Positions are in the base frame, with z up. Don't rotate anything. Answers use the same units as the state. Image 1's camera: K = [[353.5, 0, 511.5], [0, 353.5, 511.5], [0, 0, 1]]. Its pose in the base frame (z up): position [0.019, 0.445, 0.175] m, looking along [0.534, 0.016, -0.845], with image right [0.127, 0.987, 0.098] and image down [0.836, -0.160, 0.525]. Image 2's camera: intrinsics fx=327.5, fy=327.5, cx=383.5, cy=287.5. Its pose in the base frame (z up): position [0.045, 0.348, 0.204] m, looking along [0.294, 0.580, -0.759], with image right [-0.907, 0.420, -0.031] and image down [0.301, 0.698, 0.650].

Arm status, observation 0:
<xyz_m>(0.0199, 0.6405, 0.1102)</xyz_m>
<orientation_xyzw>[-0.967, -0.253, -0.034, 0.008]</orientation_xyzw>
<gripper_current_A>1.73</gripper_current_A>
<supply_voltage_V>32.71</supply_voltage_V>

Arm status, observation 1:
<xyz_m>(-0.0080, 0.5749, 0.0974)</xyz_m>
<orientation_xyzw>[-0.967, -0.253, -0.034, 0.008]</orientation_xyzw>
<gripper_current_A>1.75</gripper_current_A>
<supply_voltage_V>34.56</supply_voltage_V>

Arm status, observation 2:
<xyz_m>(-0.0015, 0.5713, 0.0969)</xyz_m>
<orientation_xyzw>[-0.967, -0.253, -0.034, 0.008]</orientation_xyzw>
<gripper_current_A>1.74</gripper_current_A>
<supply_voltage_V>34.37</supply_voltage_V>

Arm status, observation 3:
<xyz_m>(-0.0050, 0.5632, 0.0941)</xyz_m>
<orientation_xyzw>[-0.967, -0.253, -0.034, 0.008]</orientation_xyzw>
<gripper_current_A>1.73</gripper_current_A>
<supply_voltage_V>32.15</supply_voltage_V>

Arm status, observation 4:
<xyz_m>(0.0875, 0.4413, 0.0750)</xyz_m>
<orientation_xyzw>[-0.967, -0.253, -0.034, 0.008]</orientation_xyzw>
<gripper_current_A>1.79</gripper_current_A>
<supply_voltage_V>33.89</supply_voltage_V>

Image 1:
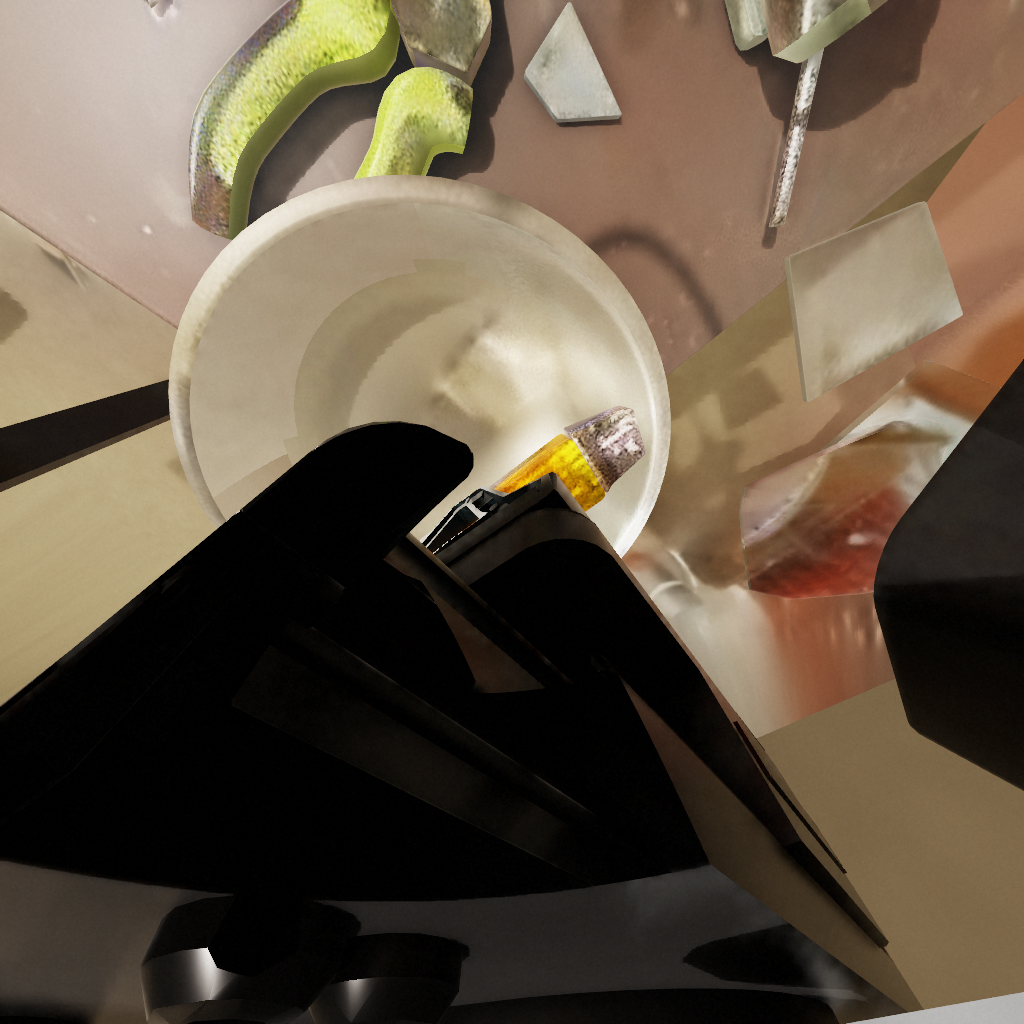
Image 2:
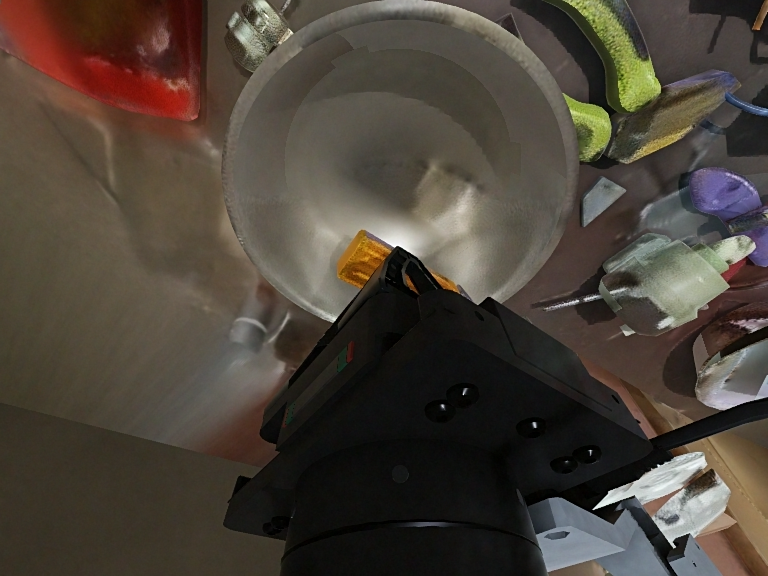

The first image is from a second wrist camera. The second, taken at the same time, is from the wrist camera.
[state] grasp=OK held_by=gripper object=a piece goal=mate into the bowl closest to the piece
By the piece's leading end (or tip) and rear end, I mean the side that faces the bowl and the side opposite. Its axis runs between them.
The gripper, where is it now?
(0.0875, 0.4413, 0.0750)
